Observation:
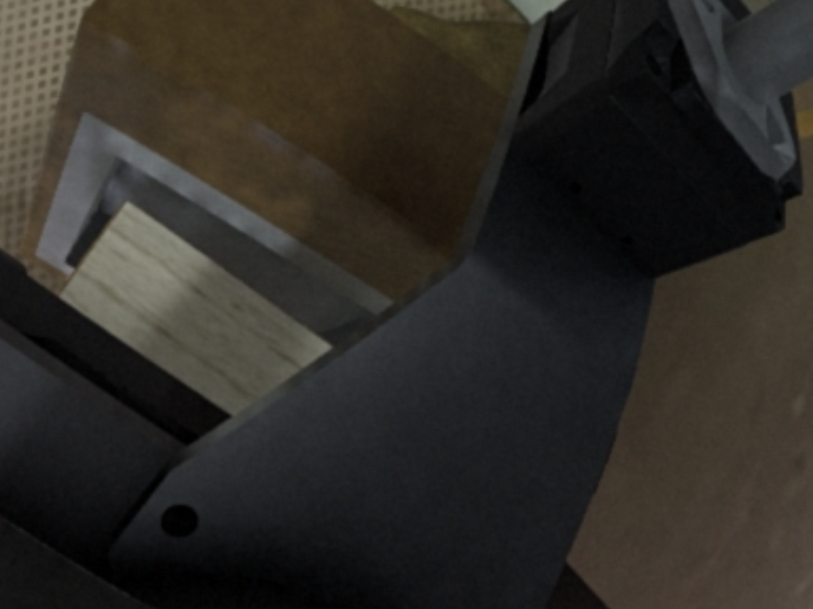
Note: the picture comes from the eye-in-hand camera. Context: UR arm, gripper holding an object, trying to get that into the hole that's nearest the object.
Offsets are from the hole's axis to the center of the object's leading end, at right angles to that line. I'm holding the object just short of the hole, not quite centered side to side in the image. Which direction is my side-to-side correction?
Leftward.
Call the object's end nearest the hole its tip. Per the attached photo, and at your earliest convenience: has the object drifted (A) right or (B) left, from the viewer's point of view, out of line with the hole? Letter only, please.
A
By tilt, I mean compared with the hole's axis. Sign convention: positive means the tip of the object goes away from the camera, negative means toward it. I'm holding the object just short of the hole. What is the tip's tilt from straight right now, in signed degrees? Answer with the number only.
5
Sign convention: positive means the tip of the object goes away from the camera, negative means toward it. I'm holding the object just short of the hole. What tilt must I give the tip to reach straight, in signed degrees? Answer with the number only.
-5
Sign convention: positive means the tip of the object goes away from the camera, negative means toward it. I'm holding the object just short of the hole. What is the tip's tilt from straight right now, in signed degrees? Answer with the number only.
5
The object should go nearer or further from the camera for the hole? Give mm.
Nearer, 4 mm.
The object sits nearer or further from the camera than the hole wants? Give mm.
Further, 4 mm.
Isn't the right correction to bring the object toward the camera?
Yes
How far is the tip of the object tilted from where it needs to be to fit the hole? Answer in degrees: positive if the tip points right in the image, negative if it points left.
+3°
